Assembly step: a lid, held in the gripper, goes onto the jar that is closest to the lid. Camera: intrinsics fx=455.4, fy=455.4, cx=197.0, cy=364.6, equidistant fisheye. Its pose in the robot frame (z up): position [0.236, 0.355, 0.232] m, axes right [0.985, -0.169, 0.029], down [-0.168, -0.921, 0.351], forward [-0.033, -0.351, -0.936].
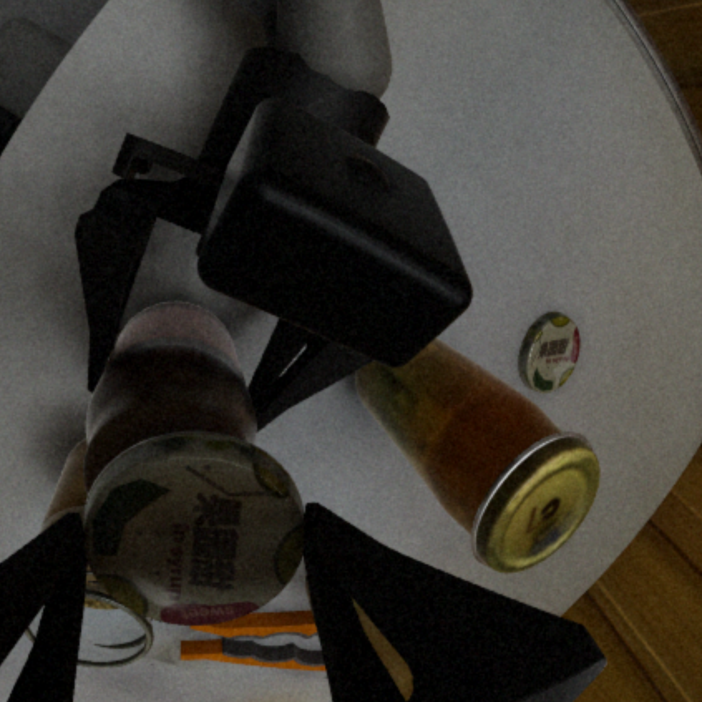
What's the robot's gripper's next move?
Tilt the lid's tail end 6.6° to the far side, pivoting on its leading end. Shift the lid 7.3 mm left. Then slide it straight on.
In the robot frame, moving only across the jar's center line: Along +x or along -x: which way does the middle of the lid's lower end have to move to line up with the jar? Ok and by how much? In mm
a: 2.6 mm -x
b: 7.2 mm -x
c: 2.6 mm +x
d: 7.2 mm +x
b
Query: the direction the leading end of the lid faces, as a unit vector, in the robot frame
[-0.01, -0.11, -0.99]
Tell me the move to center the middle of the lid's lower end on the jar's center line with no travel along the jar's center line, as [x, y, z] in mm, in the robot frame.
[-7.2, 1.7, 0.0]
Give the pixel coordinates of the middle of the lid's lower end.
(194, 530)
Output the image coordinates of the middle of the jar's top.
(168, 488)
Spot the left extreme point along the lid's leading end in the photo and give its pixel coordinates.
(84, 526)
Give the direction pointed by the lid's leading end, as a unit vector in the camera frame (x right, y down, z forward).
[-0.02, -0.24, 0.97]
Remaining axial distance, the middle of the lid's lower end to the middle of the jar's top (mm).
18.6 mm
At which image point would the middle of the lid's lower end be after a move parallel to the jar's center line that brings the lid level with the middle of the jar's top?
(192, 489)
